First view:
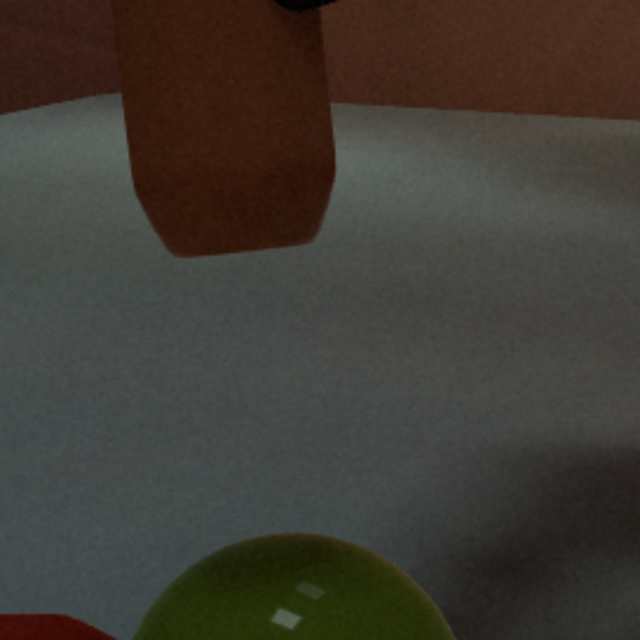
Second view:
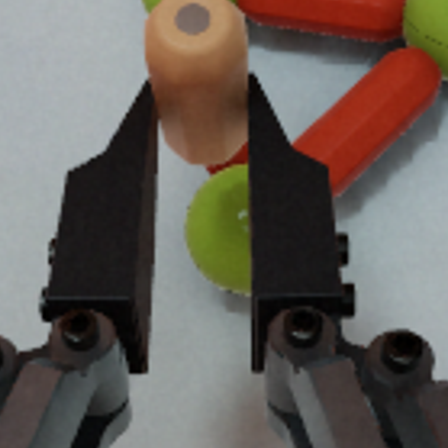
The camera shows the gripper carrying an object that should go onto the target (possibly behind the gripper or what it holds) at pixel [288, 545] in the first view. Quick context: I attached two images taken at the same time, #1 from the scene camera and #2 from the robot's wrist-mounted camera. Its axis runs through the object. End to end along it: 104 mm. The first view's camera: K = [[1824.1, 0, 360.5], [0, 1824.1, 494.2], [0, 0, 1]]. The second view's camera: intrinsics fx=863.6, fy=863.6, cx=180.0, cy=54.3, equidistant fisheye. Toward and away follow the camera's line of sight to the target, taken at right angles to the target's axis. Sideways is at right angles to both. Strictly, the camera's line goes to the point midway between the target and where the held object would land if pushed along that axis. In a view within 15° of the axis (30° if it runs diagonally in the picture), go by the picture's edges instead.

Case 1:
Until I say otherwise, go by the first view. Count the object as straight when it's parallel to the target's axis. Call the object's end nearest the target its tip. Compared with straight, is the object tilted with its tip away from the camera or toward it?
It's tilted with its tip toward the camera.
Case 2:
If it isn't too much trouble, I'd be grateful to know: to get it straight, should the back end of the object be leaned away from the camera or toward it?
Toward
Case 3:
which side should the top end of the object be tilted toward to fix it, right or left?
right
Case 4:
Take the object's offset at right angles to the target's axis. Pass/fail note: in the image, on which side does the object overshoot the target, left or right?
Left
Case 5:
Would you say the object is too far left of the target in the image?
Yes
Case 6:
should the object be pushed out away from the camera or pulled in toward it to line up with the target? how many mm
pushed out away from the camera, 8.2 mm
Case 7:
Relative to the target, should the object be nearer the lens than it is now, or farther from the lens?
Farther
